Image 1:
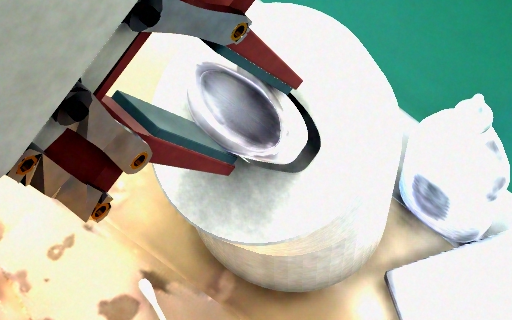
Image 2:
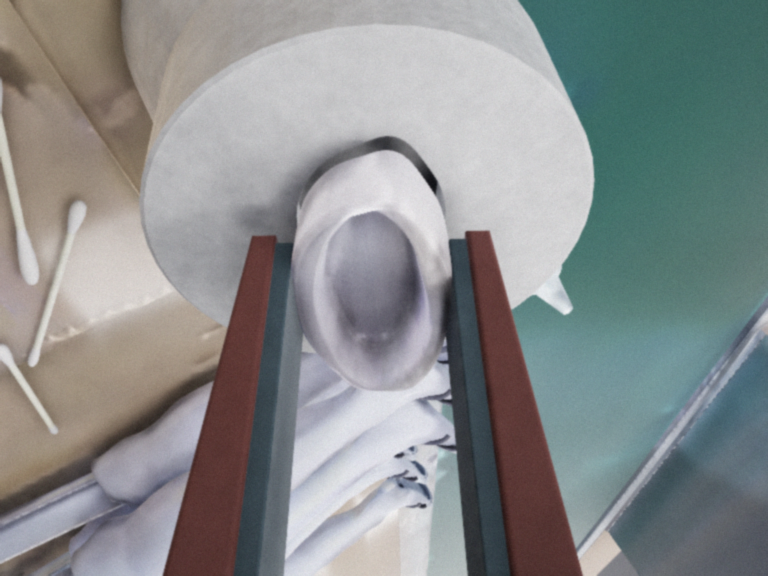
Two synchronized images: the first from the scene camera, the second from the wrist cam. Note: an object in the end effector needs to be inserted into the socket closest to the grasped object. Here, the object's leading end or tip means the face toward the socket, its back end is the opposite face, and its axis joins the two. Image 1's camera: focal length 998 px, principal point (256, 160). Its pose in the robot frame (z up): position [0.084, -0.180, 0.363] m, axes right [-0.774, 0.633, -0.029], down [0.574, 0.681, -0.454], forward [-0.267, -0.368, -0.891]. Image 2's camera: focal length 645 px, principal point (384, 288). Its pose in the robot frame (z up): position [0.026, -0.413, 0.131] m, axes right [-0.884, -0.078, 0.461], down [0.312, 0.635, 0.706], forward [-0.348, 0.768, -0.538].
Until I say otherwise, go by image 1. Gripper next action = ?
Tilt the object's back end 5° right and 2° up in the image, pivoting on its leading end. Move the object 1.7 mm right and 1.1 mm down in the image. Then guide it straight in.
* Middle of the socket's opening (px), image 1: (261, 121)
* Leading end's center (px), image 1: (251, 114)
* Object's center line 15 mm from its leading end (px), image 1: (234, 105)
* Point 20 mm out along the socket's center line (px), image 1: (242, 106)
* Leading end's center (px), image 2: (372, 249)
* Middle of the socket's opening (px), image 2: (372, 235)
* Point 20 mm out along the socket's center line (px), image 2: (381, 314)
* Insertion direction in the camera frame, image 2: [-0.09, -0.77, 0.63]
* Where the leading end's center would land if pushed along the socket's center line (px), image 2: (370, 228)
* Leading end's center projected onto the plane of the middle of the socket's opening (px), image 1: (256, 118)
